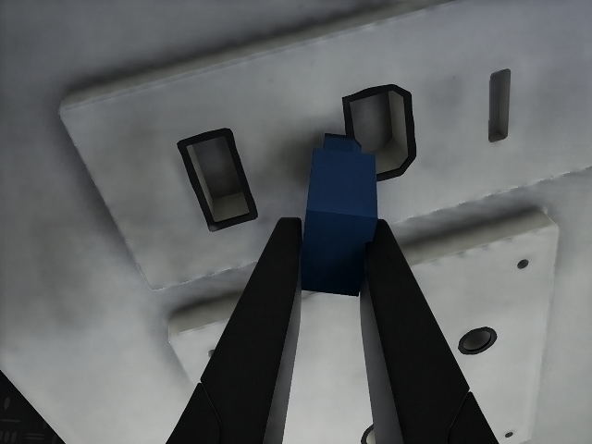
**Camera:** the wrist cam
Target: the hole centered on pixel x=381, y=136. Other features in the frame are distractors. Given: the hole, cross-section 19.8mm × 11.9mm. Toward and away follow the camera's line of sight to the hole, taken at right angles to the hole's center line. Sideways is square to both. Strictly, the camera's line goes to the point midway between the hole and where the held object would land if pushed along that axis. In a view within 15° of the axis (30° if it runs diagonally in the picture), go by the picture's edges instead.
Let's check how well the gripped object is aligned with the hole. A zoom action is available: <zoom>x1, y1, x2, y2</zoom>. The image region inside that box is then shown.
<zoom>180, 30, 450, 300</zoom>
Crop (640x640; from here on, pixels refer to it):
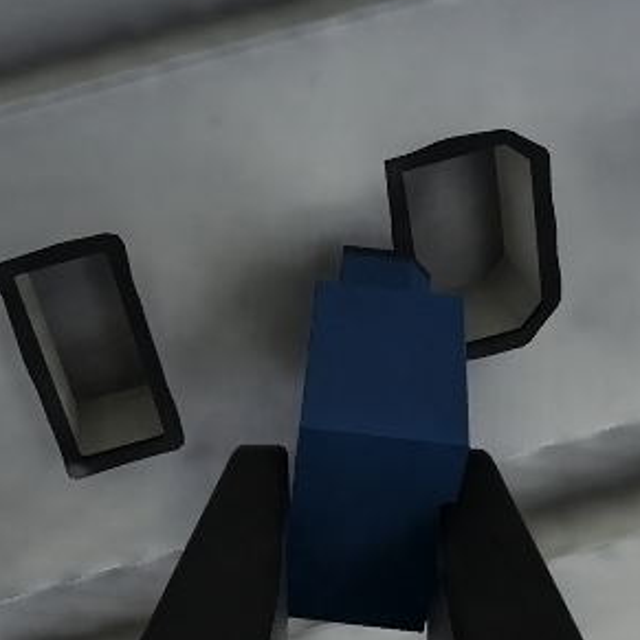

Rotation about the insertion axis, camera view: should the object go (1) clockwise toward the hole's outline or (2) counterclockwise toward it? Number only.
2

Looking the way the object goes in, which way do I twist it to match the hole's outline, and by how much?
Counterclockwise, 16°

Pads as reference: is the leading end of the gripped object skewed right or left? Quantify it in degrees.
2 degrees right

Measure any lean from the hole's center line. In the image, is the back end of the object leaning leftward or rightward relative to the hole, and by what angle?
Leftward, 18°

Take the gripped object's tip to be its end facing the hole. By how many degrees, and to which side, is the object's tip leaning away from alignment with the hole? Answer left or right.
18 degrees, right

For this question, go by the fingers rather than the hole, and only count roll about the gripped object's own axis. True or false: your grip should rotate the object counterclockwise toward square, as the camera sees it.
True

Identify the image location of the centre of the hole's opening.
(478, 252)

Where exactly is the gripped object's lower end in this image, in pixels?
(376, 325)

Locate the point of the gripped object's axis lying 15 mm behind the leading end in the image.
(371, 435)

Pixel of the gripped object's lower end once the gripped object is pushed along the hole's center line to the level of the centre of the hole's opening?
(368, 309)

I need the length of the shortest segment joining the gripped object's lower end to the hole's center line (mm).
11.4

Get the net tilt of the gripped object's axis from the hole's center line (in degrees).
18
